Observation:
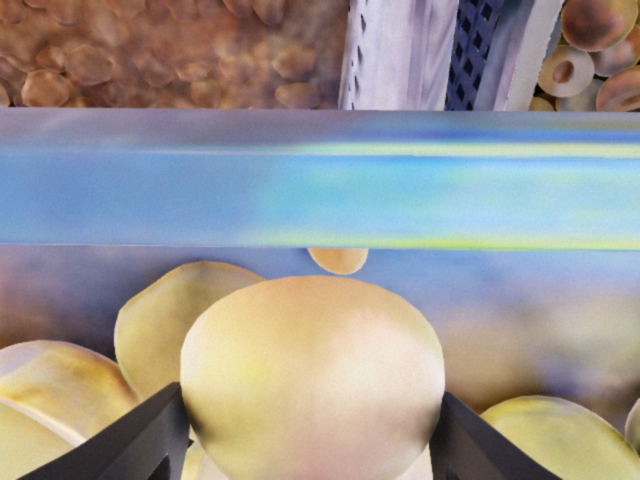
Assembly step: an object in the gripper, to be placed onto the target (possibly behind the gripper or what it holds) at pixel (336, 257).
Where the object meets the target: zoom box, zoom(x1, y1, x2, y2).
zoom(70, 90, 460, 480)
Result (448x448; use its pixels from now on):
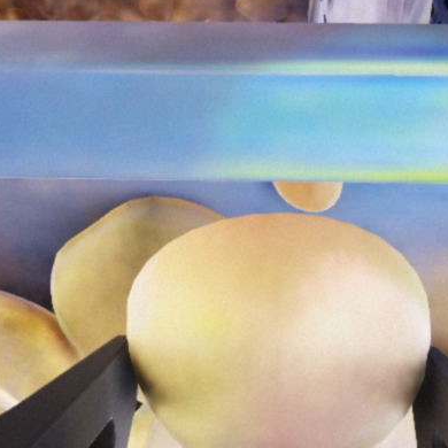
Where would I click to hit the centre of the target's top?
(306, 192)
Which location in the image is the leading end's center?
(280, 323)
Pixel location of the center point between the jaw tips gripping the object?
(275, 368)
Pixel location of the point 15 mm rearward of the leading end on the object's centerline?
(278, 395)
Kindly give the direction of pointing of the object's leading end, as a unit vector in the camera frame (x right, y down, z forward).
[0.01, -0.61, 0.79]
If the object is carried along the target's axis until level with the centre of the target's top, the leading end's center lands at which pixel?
(284, 180)
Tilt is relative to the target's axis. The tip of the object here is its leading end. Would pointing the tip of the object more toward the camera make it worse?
Yes
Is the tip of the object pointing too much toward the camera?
Yes
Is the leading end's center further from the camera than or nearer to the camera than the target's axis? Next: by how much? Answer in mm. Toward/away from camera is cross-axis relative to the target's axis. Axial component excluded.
4 mm nearer
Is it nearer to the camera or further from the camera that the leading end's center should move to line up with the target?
Further
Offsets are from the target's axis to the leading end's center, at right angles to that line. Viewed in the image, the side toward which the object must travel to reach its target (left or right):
Right
